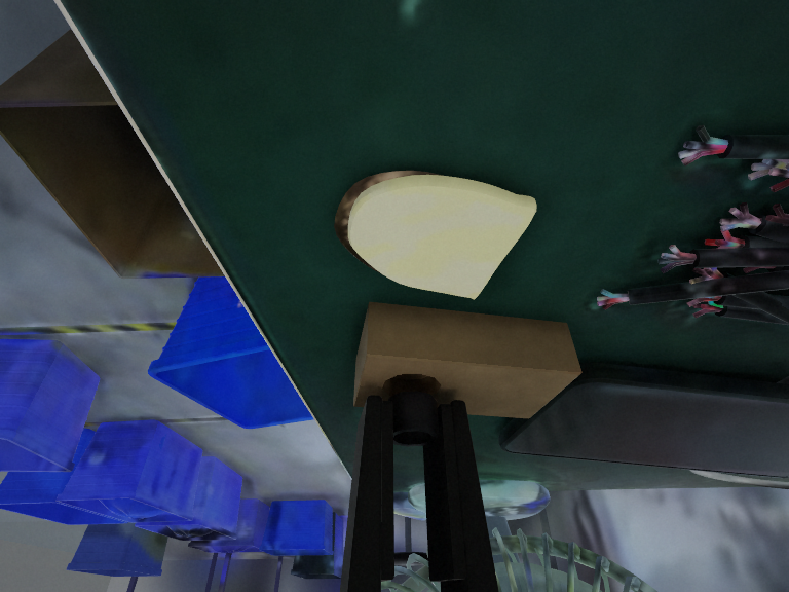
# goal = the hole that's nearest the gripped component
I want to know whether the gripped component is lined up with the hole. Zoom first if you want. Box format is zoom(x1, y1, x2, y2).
zoom(350, 340, 460, 450)
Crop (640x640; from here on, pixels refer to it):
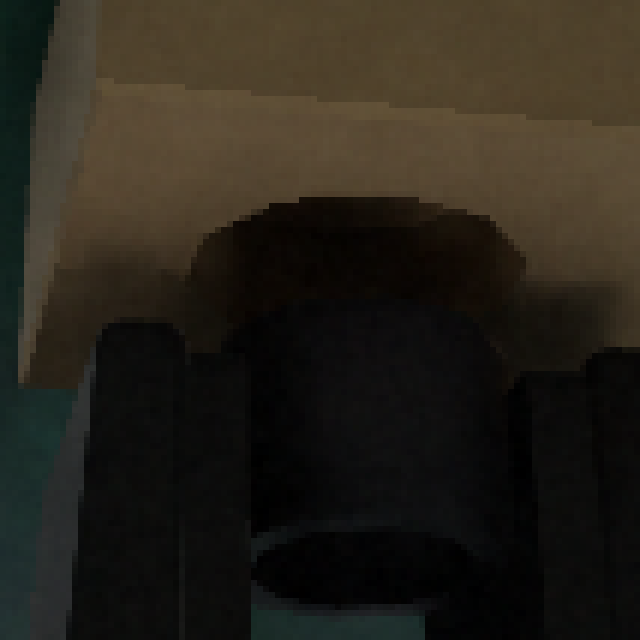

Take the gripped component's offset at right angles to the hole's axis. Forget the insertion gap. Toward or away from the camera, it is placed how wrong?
Too far away from the camera

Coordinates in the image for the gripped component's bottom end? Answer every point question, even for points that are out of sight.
(354, 356)

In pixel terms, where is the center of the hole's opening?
(356, 273)

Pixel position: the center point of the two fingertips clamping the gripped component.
(339, 435)

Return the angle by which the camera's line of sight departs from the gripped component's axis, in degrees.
66°

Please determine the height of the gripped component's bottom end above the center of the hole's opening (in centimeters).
0.27 cm

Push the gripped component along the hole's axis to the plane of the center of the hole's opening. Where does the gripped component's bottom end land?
(353, 306)

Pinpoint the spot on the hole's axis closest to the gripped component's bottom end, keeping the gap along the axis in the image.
(357, 324)
